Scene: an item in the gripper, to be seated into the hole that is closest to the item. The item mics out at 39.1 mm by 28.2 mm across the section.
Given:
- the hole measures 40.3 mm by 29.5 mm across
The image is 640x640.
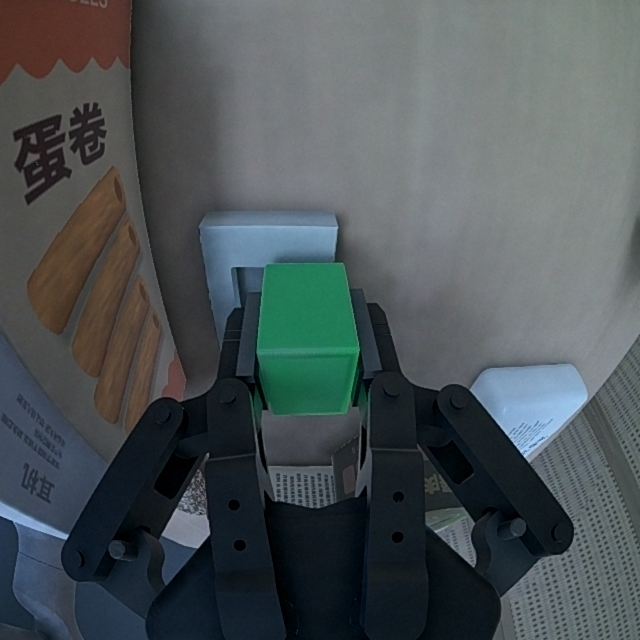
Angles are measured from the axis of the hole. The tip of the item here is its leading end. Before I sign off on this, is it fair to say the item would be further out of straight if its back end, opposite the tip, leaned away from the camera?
Yes
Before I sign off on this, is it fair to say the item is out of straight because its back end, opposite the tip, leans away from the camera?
Yes
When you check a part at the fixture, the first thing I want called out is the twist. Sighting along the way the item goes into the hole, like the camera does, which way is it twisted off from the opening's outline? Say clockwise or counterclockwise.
counterclockwise
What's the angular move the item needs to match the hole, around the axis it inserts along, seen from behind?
3 degrees clockwise
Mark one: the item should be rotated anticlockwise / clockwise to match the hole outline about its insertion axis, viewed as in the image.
clockwise
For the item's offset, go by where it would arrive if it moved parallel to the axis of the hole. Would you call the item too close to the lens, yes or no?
Yes
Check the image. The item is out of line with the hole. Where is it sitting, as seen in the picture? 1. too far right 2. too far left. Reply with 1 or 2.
1
